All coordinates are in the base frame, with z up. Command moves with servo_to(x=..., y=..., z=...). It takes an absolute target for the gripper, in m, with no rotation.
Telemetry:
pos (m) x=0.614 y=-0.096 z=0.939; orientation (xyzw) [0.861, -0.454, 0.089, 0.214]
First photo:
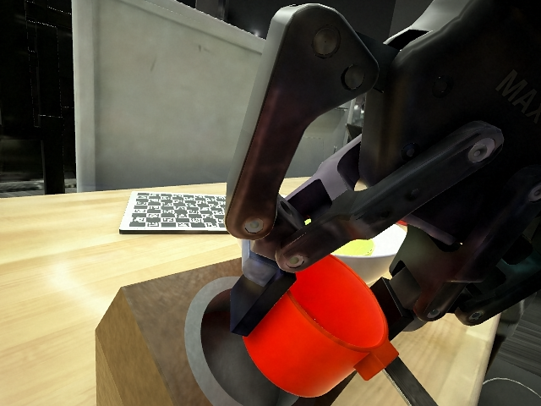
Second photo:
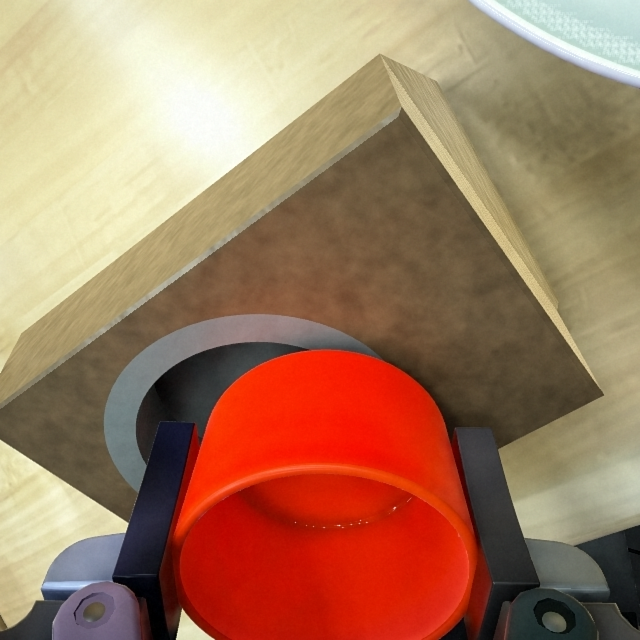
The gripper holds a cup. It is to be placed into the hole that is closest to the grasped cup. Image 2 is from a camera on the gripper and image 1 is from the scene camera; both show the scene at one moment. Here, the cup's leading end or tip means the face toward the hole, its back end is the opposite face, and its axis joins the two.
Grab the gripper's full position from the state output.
x=0.614 y=-0.096 z=0.939
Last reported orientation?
[0.861, -0.454, 0.089, 0.214]
